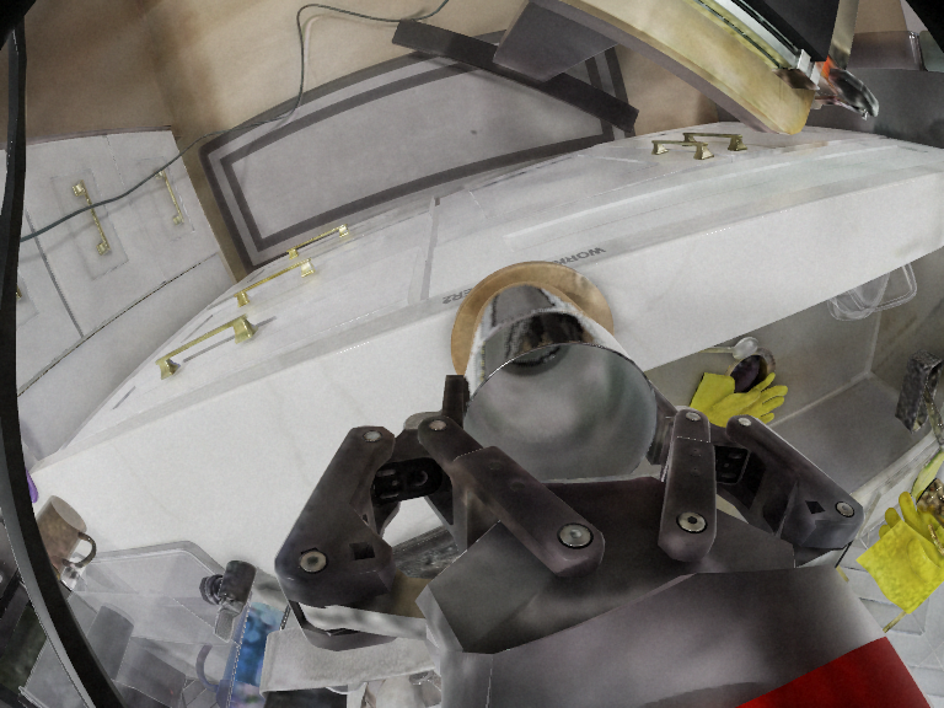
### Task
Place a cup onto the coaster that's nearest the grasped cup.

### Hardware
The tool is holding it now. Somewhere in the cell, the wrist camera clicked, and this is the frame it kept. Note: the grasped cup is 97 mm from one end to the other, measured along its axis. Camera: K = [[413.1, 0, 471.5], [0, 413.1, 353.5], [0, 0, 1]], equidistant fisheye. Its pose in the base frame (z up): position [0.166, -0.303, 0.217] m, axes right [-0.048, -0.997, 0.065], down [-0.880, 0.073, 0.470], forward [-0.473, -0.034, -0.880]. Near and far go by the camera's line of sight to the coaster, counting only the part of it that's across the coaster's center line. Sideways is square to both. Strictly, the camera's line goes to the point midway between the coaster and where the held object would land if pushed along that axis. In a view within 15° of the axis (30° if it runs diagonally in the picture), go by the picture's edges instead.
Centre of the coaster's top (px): [535, 346]
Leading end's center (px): [525, 328]
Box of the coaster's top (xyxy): [450, 265, 614, 415]
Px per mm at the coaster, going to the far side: 1.5
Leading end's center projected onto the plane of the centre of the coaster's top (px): [523, 321]
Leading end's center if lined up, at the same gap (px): [538, 353]
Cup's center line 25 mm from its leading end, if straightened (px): [535, 349]

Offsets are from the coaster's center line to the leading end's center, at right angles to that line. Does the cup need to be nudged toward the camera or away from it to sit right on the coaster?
Away from it

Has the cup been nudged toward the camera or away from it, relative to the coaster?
Toward it

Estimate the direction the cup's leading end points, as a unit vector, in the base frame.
[-0.08, -0.05, -1.00]

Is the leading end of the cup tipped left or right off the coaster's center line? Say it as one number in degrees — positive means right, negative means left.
1

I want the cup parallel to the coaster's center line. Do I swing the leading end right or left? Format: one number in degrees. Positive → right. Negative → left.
-1

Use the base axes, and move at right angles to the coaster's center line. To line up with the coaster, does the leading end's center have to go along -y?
Yes

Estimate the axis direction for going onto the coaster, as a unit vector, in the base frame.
[0.00, 0.00, -1.00]

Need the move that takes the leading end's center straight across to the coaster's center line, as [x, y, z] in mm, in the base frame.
[-16.2, -7.5, 0.0]

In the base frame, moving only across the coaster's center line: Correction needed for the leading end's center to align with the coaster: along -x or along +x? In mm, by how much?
16.2 mm -x

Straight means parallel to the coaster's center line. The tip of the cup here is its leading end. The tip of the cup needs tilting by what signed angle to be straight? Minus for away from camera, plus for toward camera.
+5°

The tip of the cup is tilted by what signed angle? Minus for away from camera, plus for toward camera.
-5°
